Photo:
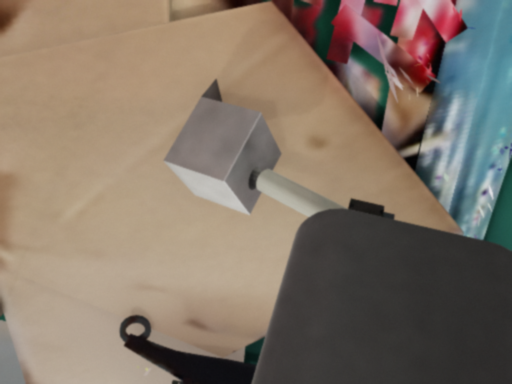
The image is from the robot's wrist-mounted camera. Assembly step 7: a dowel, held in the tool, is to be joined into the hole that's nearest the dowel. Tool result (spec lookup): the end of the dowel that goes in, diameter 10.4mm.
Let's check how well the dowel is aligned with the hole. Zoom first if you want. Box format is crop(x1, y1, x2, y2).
crop(210, 120, 350, 260)
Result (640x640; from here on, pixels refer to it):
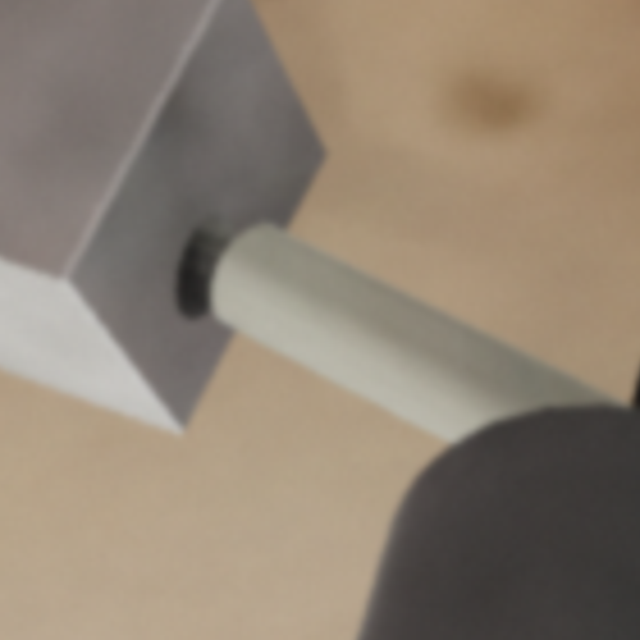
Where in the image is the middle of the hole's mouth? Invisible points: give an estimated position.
[205, 266]
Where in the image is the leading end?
[237, 268]
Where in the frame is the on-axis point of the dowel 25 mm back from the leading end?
[452, 379]
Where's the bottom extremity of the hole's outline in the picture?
[188, 319]
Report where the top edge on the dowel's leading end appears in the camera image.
[261, 219]
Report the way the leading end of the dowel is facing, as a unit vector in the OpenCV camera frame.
[-0.79, -0.43, 0.43]
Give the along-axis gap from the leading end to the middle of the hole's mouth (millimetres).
5.8 mm
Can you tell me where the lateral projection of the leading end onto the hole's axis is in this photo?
[255, 282]
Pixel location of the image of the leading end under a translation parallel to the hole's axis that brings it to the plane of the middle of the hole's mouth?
[187, 252]
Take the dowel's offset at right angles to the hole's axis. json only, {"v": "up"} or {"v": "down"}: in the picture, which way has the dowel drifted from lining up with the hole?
{"v": "up"}
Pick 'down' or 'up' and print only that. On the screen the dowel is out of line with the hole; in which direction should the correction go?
down
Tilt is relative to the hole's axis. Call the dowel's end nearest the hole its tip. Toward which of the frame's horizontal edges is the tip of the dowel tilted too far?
Toward the top edge
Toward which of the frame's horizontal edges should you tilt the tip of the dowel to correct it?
Toward the bottom edge
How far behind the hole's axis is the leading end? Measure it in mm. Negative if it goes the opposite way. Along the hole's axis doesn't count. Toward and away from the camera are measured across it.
-4.8
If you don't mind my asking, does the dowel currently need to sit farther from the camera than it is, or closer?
farther
